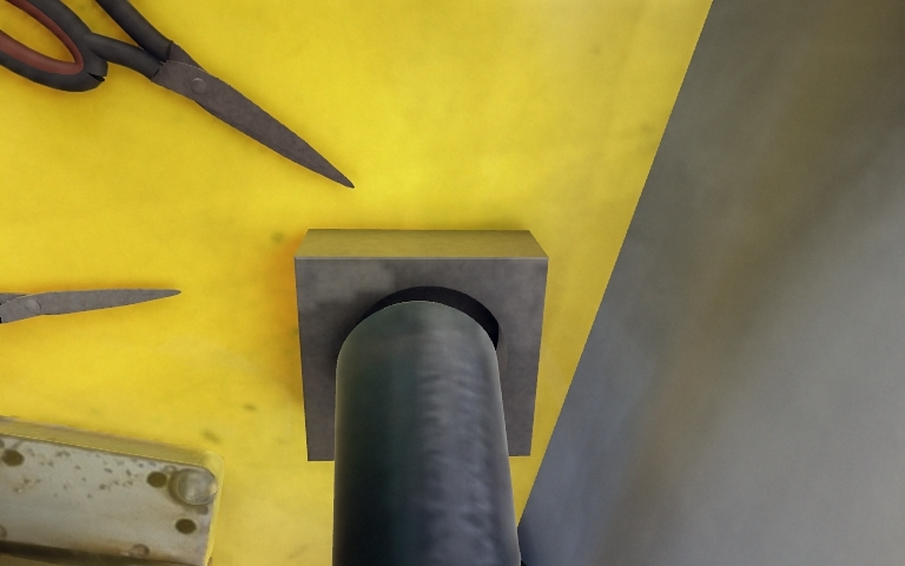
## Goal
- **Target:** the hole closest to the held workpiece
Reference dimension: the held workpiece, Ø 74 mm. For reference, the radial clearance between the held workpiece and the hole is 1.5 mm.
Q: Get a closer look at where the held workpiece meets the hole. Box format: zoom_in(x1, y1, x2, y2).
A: zoom_in(210, 86, 690, 566)
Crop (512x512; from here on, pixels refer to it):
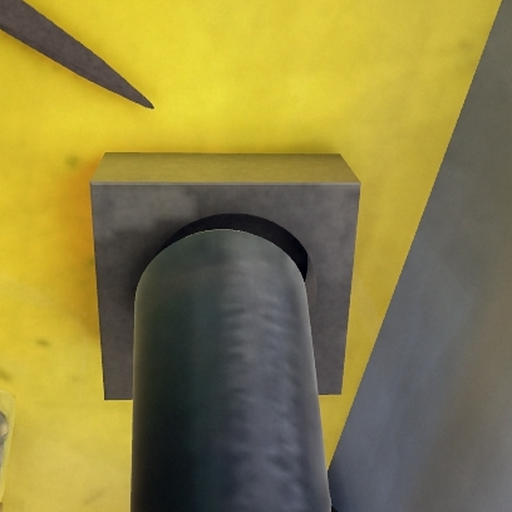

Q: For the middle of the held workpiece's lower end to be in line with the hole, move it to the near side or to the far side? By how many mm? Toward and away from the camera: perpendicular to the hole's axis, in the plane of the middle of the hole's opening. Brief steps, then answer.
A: Leading end at (221, 299), hole at (231, 294)
Gap along the axis ≈ 4.9 mm
Pushed straight in, it lands at (221, 294)
Its miss has a component of 1.0 px to the near side
Scale that way ≈ 2.0 px/mm
Offset = 1.0 / 2.0 = 0.5 mm
=> 0.5 mm to the far side

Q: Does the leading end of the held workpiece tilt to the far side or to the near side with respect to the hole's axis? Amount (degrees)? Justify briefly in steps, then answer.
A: If it were straight, the held workpiece would be seen about 29° from end-on
It's seen about 34° from end-on
Its tail end leans 34 - 29 = 5° to the far side, so its leading end points to the near side
=> 5 deg to the near side

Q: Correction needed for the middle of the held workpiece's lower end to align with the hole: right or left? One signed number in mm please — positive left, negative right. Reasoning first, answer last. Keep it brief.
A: Leading end at (221, 299), hole at (231, 294)
Gap along the axis ≈ 4.9 mm
Pushed straight in, it lands at (221, 294)
Its miss has a component of 10.3 px left
Scale that way ≈ 2.26 px/mm
Offset = 10.3 / 2.26 = 4.6 mm
=> -4.6

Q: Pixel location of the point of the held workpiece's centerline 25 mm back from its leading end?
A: (223, 334)

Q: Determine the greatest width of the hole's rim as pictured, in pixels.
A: 173

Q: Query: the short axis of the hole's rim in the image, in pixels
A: 154

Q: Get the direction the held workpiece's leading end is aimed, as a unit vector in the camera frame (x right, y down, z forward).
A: [-0.08, -0.44, 0.90]
